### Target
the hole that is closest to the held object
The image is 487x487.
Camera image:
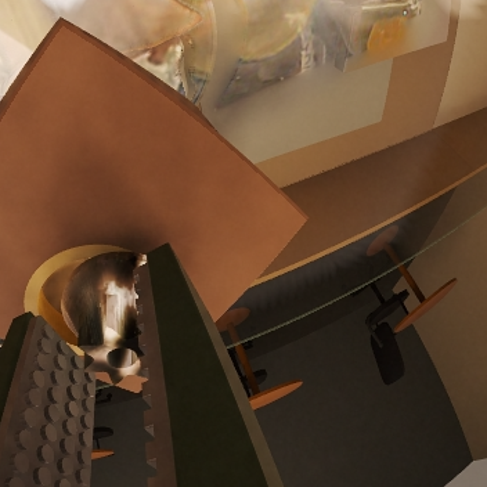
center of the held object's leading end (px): [120, 301]
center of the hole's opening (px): [96, 307]
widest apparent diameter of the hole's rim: 117 px
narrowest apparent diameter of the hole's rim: 90 px
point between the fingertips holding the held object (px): [114, 335]
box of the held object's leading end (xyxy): [63, 251, 178, 341]
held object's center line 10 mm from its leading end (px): [121, 330]
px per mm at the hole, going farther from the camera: 3.1
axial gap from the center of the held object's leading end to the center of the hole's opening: 4.2 mm
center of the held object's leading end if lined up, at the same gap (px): [96, 318]
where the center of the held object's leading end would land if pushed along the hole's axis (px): [118, 290]
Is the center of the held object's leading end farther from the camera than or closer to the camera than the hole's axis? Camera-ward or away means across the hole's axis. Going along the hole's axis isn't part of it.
closer
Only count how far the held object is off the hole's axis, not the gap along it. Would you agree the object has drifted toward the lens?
Yes
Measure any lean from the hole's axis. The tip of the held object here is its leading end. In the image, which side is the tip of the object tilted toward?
Right
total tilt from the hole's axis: 5°
